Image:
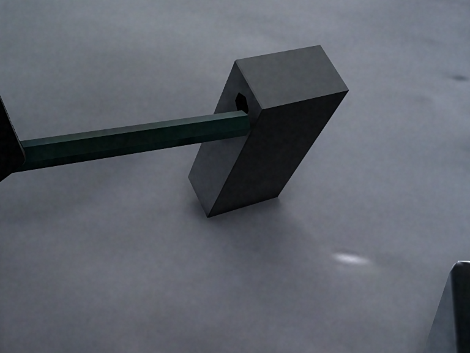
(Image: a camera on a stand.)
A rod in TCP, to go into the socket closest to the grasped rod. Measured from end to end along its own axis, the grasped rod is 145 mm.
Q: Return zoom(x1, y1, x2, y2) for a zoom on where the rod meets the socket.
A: zoom(130, 50, 290, 210)
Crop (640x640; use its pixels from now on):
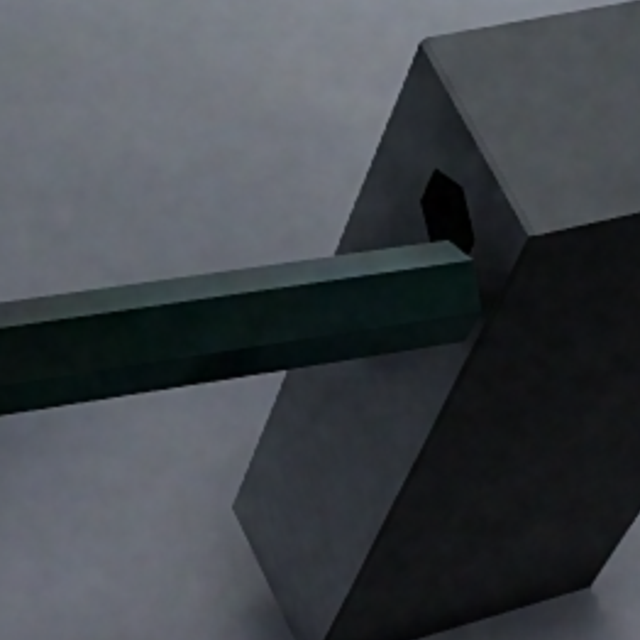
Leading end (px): (456, 290)
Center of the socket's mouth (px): (447, 220)
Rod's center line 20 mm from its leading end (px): (222, 325)
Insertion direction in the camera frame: [0.86, -0.24, 0.44]

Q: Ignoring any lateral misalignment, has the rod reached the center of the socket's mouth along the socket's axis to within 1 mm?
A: No
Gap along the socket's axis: 3 mm
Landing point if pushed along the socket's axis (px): (488, 283)
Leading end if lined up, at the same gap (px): (415, 227)
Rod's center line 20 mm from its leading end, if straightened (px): (227, 344)

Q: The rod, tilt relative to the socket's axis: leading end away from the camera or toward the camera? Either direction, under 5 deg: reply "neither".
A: neither

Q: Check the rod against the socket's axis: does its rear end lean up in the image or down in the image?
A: Up

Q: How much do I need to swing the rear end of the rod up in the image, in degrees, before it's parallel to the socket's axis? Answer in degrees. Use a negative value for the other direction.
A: -4

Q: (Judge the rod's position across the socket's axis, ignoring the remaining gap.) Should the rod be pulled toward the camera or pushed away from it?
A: pushed

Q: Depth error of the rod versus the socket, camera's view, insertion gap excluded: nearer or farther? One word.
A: nearer
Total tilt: 4 deg
